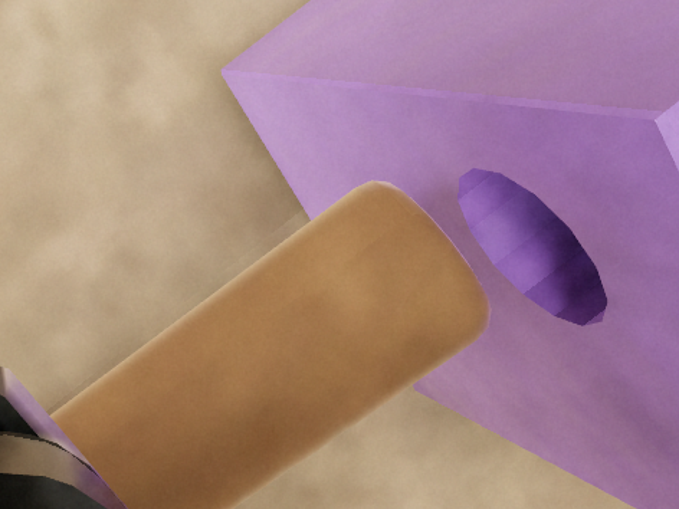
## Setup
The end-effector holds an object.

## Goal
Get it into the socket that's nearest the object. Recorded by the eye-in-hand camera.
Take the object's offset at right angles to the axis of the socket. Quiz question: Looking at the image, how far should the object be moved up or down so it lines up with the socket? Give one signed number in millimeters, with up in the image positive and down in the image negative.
-5 mm
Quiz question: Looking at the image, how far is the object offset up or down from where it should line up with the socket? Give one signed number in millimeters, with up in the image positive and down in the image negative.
+5 mm
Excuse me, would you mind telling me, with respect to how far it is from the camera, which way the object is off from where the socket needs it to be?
Too near the camera
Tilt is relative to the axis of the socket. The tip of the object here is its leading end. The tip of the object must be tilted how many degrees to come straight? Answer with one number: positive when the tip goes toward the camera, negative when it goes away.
-11°
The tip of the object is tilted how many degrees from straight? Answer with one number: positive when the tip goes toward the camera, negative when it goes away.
+11°
